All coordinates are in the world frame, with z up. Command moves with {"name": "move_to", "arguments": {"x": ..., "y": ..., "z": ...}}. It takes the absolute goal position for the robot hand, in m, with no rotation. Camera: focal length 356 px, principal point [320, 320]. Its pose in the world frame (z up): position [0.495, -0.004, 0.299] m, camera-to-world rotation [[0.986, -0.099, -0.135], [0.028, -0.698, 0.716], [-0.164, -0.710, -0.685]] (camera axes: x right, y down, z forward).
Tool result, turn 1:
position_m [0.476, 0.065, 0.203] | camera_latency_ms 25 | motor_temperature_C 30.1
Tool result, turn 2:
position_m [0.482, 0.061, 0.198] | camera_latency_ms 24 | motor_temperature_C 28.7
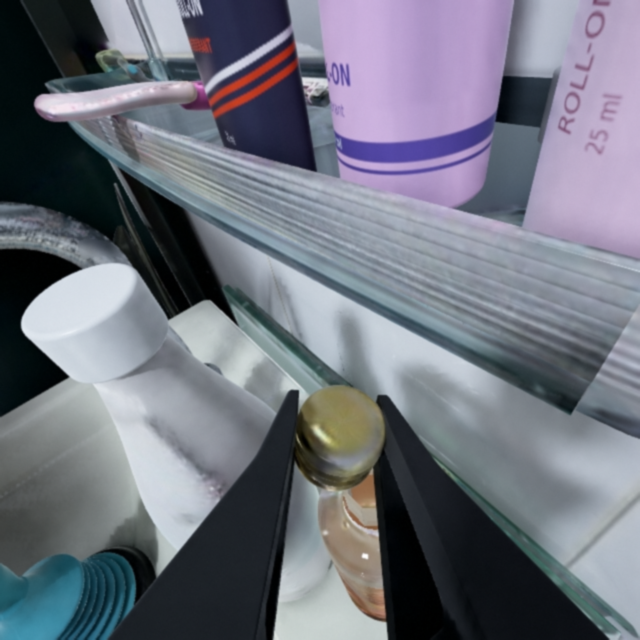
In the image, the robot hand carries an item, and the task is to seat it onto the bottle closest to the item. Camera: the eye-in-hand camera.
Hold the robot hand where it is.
{"name": "move_to", "arguments": {"x": 0.482, "y": 0.061, "z": 0.198}}

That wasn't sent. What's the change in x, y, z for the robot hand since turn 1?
[0.006, -0.004, -0.005]
